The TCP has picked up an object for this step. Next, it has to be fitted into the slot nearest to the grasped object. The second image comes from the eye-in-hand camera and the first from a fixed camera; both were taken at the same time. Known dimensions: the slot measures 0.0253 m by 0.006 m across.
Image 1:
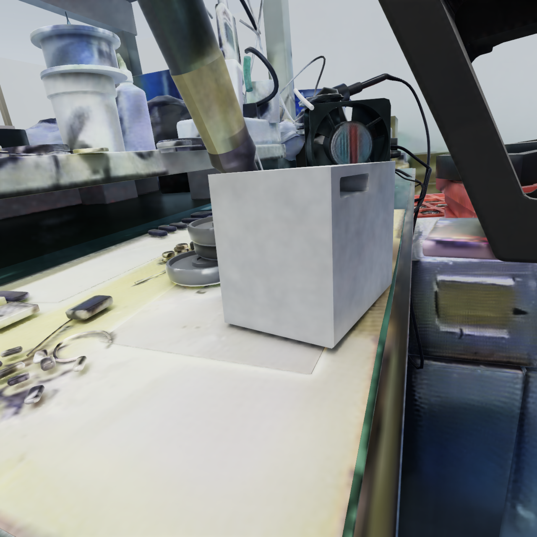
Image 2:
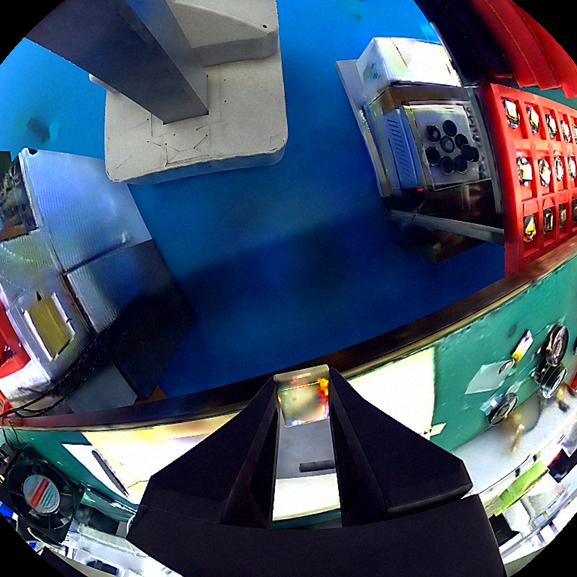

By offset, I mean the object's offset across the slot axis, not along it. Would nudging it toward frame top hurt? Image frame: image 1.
No
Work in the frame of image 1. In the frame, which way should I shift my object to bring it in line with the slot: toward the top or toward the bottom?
top
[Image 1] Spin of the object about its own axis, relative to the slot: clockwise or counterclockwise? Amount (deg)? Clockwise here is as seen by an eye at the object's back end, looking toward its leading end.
8° counterclockwise
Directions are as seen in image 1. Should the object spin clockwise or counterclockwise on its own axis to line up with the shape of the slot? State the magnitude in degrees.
8° clockwise
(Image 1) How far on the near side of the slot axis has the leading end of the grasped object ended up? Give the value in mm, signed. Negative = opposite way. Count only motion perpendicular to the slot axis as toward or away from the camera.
-7.1
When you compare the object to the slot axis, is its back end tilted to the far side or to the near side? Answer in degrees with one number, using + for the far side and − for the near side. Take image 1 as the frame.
0
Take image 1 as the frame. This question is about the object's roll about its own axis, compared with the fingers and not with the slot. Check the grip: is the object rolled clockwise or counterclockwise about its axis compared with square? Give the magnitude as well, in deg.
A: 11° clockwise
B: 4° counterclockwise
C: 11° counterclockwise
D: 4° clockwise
C
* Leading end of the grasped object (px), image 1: (429, 235)
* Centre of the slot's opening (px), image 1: (355, 184)
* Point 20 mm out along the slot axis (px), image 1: (425, 182)
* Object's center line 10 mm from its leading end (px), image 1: (468, 236)
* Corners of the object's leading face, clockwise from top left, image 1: (437, 217), (436, 230), (421, 257), (421, 241)
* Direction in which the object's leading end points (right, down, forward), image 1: [-0.83, -0.07, 0.56]
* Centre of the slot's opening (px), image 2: (323, 465)
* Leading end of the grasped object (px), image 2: (307, 420)
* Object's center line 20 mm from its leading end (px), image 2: (304, 393)
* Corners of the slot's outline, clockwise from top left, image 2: (298, 463), (346, 457), (348, 466), (299, 472)
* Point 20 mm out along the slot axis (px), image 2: (321, 445)
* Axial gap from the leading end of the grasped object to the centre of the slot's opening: 21.3 mm
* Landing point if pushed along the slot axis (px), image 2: (311, 443)
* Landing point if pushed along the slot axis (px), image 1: (360, 232)
